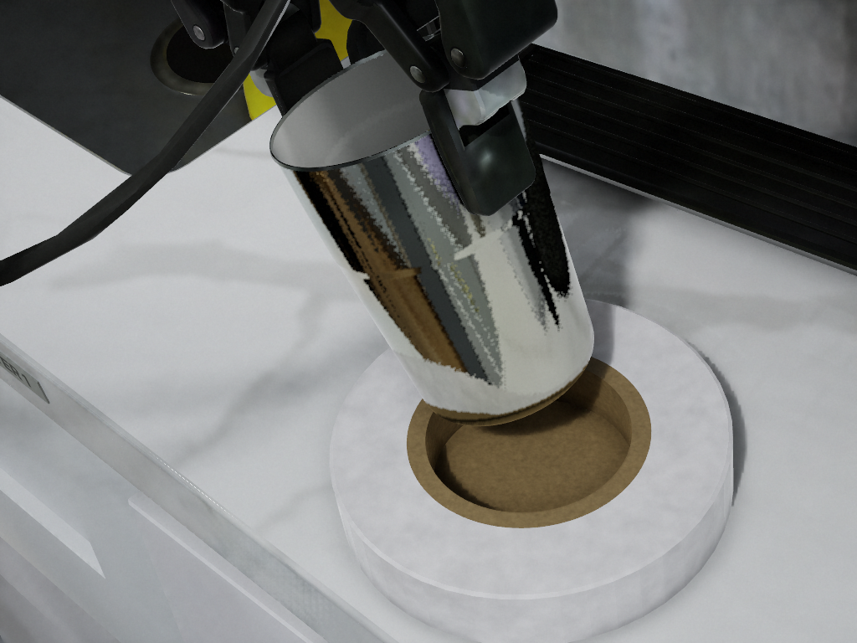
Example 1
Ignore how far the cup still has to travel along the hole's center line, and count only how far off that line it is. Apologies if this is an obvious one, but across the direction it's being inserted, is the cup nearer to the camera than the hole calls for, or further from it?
further

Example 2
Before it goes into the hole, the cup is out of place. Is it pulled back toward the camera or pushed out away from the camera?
Pushed out

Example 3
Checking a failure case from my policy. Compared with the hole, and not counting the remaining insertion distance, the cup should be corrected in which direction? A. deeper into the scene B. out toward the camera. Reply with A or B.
B

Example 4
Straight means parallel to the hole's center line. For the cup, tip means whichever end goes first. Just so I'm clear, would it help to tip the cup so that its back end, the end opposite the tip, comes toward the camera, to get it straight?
Yes

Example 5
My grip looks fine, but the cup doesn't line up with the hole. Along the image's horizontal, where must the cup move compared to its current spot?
To the right of it.

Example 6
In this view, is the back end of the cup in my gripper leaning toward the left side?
Yes
